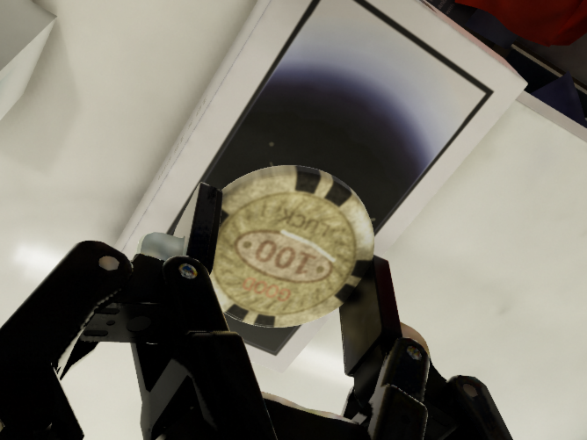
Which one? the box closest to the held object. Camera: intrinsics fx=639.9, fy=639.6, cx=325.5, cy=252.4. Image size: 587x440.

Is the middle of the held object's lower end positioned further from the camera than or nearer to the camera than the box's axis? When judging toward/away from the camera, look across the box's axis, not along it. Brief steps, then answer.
Leading end at x=282, y=246, box at x=295, y=199
Gap along the axis ≈ 55.3 mm
Pushed straight on, it lands at x=277, y=166
Its miss has a component of 33.9 px nearer to the camera
Scale that way ≈ 2.2 px/mm
Offset = 33.9 / 2.2 = 15.4 mm
Answer: Nearer
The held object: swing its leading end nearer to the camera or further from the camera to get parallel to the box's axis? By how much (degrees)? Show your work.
If it were straight, the held object would be seen about 34° from end-on
It's seen about 33° from end-on
Its rear end leans 34 - 33 = 1° nearer to the camera, so its leading end points further from the camera
Answer: Nearer, 1°
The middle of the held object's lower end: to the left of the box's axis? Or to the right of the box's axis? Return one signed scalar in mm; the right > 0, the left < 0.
-5.9
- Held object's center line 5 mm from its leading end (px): x=283, y=254
